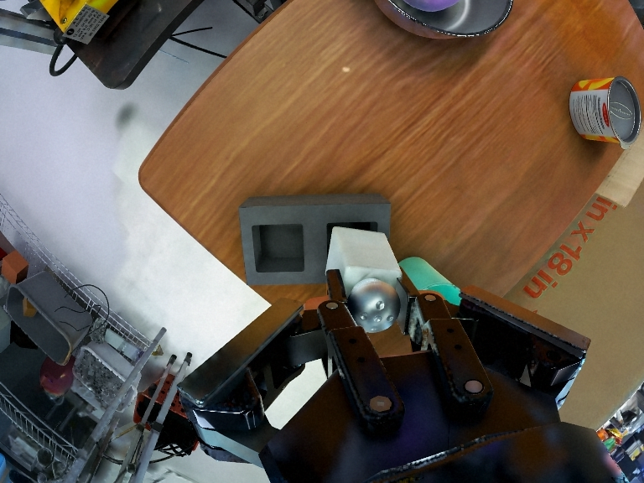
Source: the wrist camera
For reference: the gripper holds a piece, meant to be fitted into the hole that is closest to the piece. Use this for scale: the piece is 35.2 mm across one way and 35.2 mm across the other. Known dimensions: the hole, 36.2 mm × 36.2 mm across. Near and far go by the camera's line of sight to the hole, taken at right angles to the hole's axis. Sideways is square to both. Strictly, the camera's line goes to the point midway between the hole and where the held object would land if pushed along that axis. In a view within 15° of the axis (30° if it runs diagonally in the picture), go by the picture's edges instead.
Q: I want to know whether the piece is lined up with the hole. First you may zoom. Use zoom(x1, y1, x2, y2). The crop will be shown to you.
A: zoom(290, 210, 450, 370)
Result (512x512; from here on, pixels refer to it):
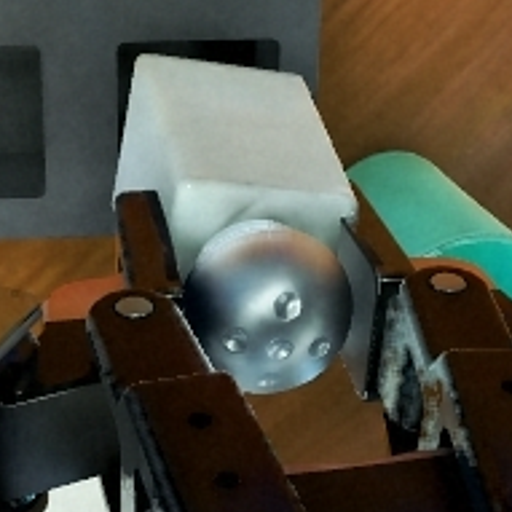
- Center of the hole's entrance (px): [198, 118]
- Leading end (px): [206, 142]
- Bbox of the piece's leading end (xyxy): [110, 50, 304, 227]
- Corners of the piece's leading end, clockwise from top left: [136, 50], [304, 74], [270, 227], [110, 208]
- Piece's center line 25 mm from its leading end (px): [224, 191]
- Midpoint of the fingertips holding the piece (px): [234, 236]
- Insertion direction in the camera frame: [-0.03, -0.32, 0.95]
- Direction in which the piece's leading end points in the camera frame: [-0.03, -0.32, 0.95]
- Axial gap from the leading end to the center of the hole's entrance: 15.5 mm
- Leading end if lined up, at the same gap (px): [207, 143]
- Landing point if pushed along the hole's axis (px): [197, 117]
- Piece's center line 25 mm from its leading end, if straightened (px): [223, 190]

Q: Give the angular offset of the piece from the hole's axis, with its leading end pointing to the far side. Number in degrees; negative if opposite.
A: 0

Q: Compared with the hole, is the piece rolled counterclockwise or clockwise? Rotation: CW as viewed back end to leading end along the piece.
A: Clockwise

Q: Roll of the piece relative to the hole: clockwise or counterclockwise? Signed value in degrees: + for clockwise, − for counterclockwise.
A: 10

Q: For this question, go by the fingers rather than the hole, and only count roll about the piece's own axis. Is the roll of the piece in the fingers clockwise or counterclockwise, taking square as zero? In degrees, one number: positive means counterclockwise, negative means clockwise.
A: -10
